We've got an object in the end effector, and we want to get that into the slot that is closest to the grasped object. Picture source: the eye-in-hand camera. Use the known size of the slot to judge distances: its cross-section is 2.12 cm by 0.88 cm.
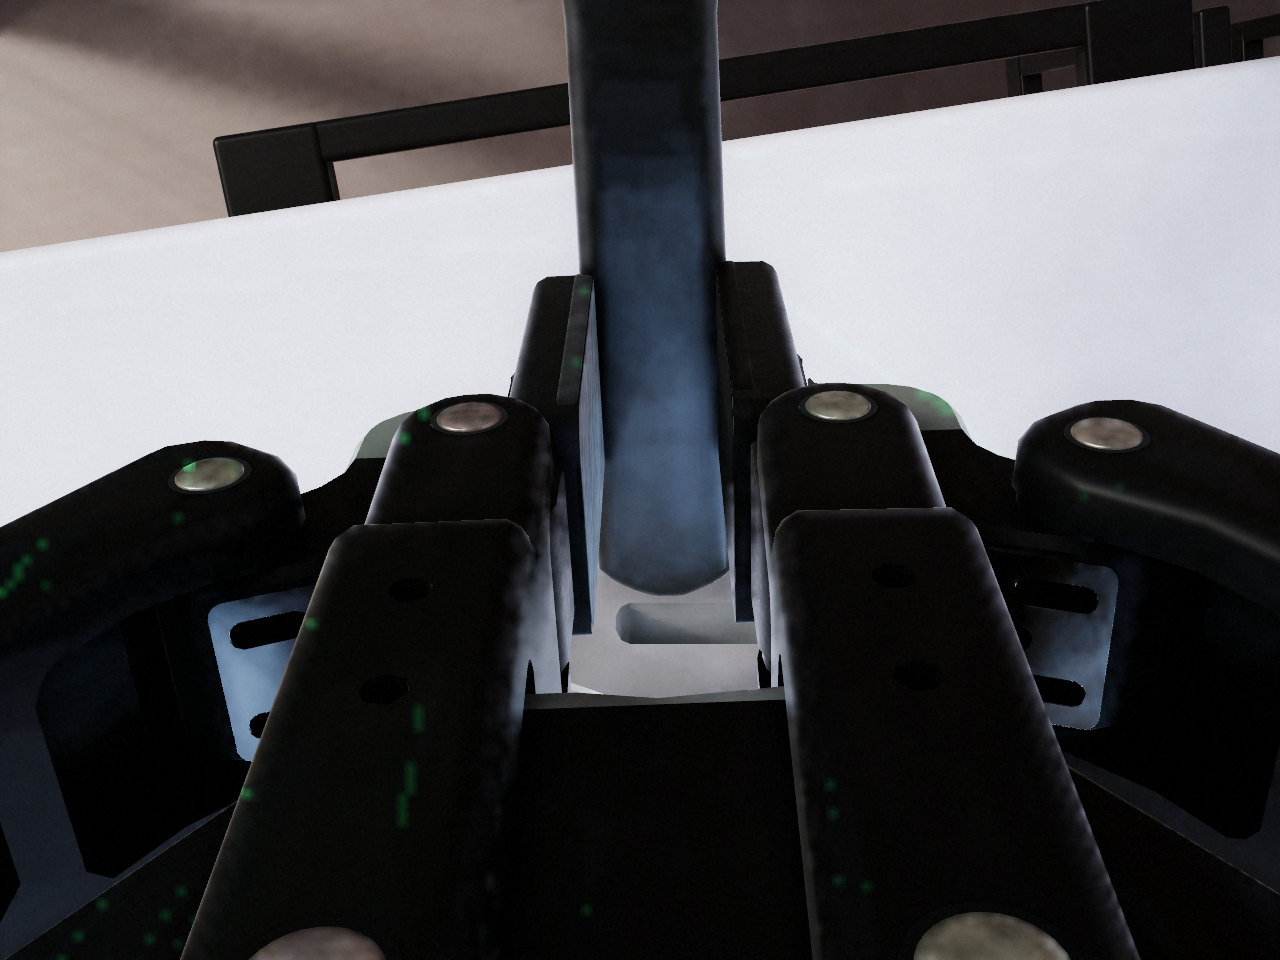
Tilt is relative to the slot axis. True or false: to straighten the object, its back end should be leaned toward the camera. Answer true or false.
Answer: false

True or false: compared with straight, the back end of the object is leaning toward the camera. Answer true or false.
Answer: true

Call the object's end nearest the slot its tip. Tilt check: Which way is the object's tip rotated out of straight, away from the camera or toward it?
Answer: The tip is rotated 2° away from the camera.

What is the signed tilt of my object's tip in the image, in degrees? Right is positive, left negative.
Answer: 3°

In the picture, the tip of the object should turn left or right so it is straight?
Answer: left

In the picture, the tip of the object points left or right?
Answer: right

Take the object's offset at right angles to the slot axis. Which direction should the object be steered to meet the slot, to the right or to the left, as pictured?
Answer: It should be steered to the right.

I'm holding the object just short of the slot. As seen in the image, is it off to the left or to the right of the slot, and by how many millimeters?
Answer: To the left, 4.5 mm

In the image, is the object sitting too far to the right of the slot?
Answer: No

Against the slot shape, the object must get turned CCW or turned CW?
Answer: CCW

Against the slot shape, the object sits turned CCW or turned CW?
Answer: CW

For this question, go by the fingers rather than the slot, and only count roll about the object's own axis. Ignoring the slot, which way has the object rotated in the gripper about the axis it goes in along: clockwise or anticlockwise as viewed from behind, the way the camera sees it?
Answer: clockwise

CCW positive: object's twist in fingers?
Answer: -2°

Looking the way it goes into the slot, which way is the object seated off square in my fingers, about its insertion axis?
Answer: Clockwise
